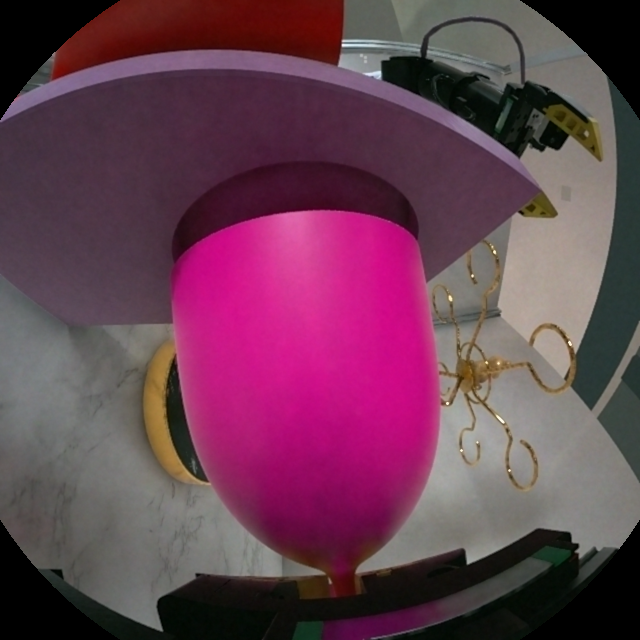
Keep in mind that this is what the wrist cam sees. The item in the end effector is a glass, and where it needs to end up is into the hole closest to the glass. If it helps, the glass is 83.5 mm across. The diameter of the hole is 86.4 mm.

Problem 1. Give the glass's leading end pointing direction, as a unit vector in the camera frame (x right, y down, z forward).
[-0.14, -0.98, 0.17]

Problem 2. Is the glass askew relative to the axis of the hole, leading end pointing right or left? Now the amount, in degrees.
Left, 1°

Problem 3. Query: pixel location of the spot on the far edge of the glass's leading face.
[300, 307]

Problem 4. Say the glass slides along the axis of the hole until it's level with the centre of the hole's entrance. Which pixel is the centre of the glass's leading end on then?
[295, 263]

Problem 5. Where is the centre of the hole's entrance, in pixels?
[297, 262]

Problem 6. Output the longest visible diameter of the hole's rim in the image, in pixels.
248 px

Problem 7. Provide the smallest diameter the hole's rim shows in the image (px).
146 px

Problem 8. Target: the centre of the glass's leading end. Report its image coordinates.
[296, 279]

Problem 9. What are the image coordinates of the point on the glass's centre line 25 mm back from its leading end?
[306, 352]

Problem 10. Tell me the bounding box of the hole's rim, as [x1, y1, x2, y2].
[172, 160, 417, 309]

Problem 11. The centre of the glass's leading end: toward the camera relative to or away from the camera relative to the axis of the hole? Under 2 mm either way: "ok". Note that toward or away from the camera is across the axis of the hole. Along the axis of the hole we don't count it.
ok

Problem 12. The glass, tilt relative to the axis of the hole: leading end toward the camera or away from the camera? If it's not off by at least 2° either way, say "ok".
Toward

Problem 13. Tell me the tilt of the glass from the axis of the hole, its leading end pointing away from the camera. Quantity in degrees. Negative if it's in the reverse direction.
-9

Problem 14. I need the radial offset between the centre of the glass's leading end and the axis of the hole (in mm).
1.1 mm
